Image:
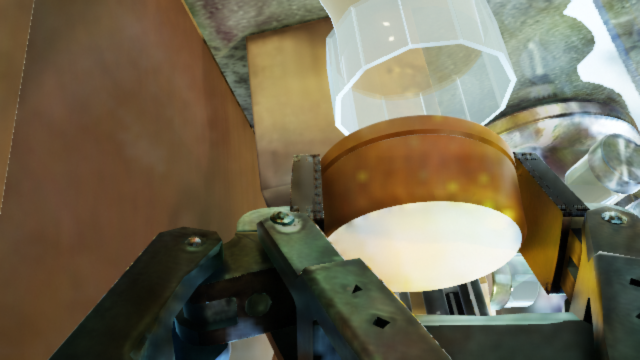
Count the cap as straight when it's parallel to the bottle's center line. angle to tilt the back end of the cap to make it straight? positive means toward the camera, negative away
-6°

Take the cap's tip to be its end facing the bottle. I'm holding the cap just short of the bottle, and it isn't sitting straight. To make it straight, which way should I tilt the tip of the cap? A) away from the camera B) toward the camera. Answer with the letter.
B

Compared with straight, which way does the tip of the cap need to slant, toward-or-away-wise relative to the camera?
Toward the camera

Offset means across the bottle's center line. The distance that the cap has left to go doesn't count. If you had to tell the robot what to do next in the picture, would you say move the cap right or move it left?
I'd say move it right.

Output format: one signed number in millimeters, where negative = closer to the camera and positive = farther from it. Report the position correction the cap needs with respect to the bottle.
-14.0

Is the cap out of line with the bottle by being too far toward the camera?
No

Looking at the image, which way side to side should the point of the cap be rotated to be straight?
Left
